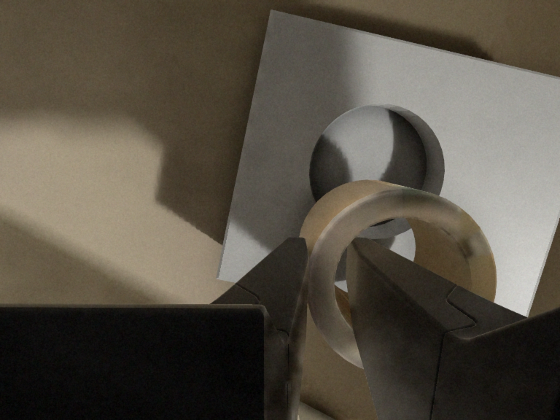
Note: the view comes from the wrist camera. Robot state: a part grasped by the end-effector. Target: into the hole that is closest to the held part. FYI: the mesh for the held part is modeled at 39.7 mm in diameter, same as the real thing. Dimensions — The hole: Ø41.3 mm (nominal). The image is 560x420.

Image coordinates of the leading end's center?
[366, 248]
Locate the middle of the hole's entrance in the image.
[377, 172]
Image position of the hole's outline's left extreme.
[309, 172]
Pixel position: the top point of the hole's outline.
[379, 103]
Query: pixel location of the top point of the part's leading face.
[368, 179]
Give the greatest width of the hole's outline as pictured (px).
138
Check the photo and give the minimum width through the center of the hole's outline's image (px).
132
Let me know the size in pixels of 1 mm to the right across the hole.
3.3
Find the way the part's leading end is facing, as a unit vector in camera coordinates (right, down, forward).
[-0.01, -0.11, 0.99]
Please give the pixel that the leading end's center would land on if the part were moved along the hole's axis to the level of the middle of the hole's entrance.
[359, 239]
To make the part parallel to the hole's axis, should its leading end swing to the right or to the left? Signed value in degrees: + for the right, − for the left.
-1
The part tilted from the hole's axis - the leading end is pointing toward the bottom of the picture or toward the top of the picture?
Down
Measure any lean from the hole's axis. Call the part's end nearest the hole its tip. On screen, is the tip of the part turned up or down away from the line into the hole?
down
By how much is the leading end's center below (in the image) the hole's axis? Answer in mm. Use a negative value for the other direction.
20.8
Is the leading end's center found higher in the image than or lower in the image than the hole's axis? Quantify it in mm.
20.8 mm lower
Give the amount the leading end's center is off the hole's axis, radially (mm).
21.3
